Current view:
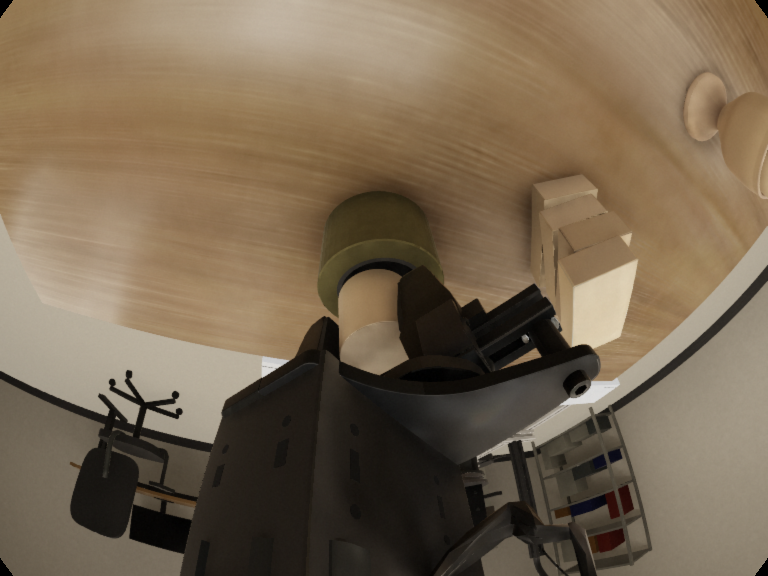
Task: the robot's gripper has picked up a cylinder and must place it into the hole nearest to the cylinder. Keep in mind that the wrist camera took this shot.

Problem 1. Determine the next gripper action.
Swing the cylinder's rear end 3° left and 12° away from the camera, pivoting on its leading end. Shift the cylinder 0.003 m right. Then guide it straight in.

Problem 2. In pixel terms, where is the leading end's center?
(374,298)

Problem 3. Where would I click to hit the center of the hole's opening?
(381,290)

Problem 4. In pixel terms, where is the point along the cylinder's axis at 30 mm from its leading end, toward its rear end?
(383,353)

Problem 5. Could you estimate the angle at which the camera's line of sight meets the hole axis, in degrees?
47°

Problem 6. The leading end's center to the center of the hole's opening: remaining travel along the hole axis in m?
0.004 m

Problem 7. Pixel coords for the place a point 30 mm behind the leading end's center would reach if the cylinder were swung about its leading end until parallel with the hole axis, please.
(378,364)

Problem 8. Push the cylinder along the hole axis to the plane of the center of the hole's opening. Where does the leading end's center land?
(374,290)
